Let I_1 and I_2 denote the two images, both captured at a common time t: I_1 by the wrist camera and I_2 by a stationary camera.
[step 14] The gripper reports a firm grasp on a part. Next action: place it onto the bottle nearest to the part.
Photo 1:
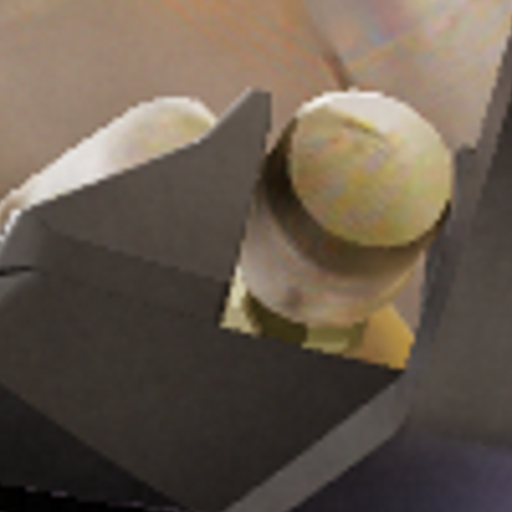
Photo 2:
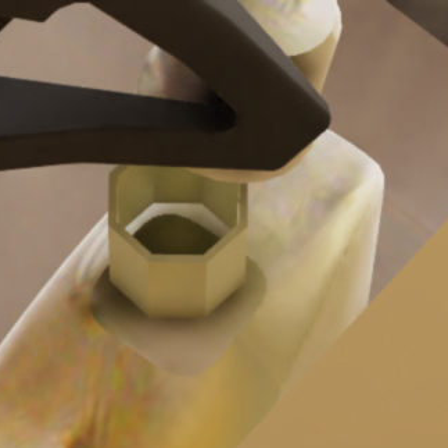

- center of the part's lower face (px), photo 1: (321, 236)
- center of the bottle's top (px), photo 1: (309, 300)
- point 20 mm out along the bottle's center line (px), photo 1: (363, 295)
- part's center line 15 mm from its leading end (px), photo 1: (347, 200)
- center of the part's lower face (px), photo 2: (226, 110)
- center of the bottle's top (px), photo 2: (178, 199)
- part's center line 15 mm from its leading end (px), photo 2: (247, 49)
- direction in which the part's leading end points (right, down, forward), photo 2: [-0.29, 0.59, 0.75]
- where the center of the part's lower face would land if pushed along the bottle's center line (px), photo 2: (224, 158)
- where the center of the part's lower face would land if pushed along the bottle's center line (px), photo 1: (280, 245)
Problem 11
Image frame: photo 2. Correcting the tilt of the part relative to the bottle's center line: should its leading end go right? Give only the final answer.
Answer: yes
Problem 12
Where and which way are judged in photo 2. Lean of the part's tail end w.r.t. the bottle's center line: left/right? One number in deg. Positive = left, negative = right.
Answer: -11
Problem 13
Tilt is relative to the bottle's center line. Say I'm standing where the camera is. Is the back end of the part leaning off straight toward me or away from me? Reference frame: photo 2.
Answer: Away
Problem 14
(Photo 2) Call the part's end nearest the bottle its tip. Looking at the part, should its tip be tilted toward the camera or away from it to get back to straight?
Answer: away
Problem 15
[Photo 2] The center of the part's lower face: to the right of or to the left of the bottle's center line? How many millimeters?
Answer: 7 mm right
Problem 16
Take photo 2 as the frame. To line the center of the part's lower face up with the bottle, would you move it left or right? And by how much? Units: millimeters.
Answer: 7 mm left
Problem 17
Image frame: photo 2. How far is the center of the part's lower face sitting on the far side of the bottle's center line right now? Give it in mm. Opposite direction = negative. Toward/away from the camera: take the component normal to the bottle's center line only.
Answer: 8
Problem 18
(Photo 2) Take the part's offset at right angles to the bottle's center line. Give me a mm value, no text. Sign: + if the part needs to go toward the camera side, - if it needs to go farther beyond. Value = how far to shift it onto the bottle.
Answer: 8
